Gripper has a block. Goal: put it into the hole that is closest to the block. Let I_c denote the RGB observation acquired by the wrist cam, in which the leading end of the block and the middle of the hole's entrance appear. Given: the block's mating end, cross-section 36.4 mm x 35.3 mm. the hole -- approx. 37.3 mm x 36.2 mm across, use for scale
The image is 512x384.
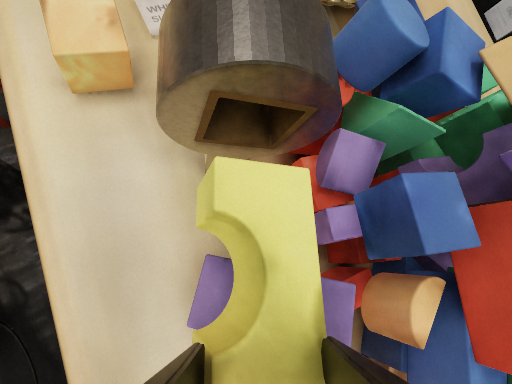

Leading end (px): x=248, y=178
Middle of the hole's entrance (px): x=250, y=126
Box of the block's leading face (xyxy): [196, 154, 310, 193]
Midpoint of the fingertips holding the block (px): x=260, y=350
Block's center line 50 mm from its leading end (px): x=252, y=311
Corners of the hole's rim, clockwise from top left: x=219, y=96, x=306, y=111, x=271, y=146, x=202, y=139
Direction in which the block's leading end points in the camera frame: [-0.04, -0.95, 0.30]
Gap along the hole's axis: 26.6 mm
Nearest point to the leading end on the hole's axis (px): x=253, y=182
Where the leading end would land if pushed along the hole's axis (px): x=245, y=119
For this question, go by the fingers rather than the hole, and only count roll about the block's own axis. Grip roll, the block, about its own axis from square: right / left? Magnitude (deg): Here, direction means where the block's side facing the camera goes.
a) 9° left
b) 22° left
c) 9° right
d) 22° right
d
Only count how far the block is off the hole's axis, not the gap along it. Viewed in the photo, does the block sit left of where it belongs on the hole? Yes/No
Yes
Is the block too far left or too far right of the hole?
left
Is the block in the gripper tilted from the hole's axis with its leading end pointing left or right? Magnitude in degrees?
Right, 1°
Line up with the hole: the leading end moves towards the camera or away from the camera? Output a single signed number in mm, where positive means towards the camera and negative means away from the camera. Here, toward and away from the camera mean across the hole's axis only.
-6.3
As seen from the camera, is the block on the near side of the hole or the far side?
near
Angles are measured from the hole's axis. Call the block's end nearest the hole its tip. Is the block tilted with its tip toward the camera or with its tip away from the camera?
It's tilted 4° with its tip away from the camera.
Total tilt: 4°
